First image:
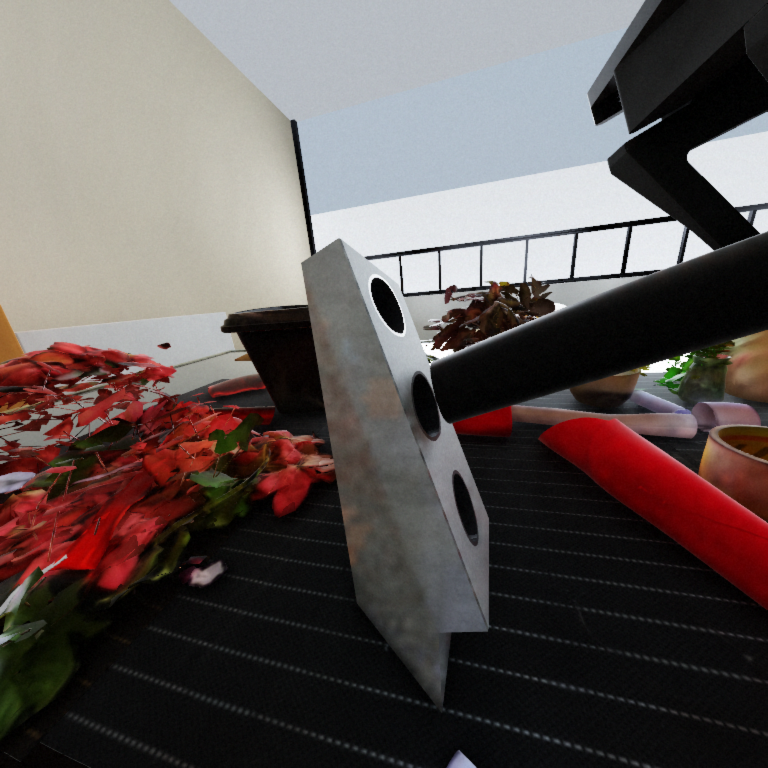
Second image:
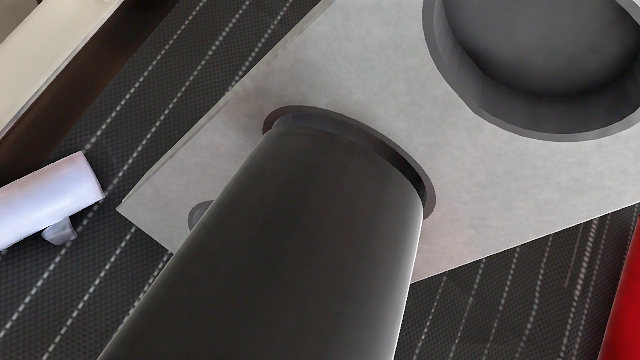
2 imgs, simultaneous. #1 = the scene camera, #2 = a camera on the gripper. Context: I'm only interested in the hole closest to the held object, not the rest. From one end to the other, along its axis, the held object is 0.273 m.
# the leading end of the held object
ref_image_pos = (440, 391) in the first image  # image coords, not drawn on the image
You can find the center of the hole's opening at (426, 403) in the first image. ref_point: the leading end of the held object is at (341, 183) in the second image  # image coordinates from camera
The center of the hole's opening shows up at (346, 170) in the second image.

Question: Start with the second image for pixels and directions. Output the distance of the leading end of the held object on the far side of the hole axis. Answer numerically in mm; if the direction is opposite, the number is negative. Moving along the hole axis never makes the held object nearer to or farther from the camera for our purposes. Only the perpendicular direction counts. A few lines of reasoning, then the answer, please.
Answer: The second image: leading end at (341, 183), hole at (346, 170)
The first image: leading end at (440, 391), hole at (426, 403)
Let g be the gap along the axis, d the offset away from the second image's camera, and s the offset to the right in the second image
s ≈ 0.0 mm
In the second image it looks 3.5 mm out along the axis: 0.68 g + 0.73 d = 3.5
In the first image it looks 8.6 mm out along the axis: 0.97 g + 0.14 d + 0.21 s = 8.6
Solving: g = 9.4 mm, d = -4.0 mm
Final answer: -4.0
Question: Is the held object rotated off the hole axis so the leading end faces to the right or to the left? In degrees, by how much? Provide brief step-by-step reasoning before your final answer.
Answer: Leading end at (341, 183)
30 mm back along its center line: (298, 276)
If it were straight, that would be at (302, 279)
The difference has a component of 3.8 px to the left
At about 4.89 px/mm, that's 3.8 / 4.89 = 0.8 mm
Its tail end leans asin(0.8 / 30) = 2° that way, so its leading end points to the right
Final answer: right, 2 degrees
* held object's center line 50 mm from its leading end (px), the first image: (551, 353)
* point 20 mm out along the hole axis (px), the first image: (464, 390)
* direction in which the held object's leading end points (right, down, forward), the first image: [-0.86, 0.34, 0.39]
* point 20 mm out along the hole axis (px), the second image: (324, 223)
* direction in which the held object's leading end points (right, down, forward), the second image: [0.32, -0.63, 0.71]
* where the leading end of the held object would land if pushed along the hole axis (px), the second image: (350, 160)
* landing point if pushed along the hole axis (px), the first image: (423, 397)
